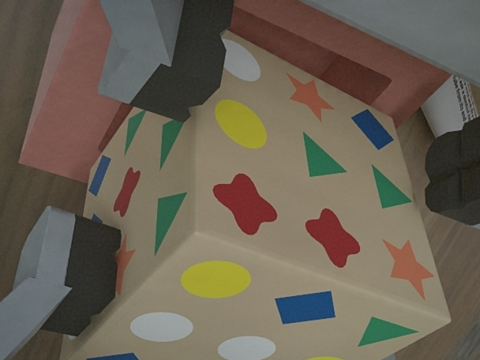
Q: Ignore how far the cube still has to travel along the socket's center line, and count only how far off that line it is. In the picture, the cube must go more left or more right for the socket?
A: More right
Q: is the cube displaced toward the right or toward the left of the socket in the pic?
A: toward the left
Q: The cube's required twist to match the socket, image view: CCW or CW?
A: CCW
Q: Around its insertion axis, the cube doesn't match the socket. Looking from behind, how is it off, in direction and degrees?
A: Clockwise by 4°
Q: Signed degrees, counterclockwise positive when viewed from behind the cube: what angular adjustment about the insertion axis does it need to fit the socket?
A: +4
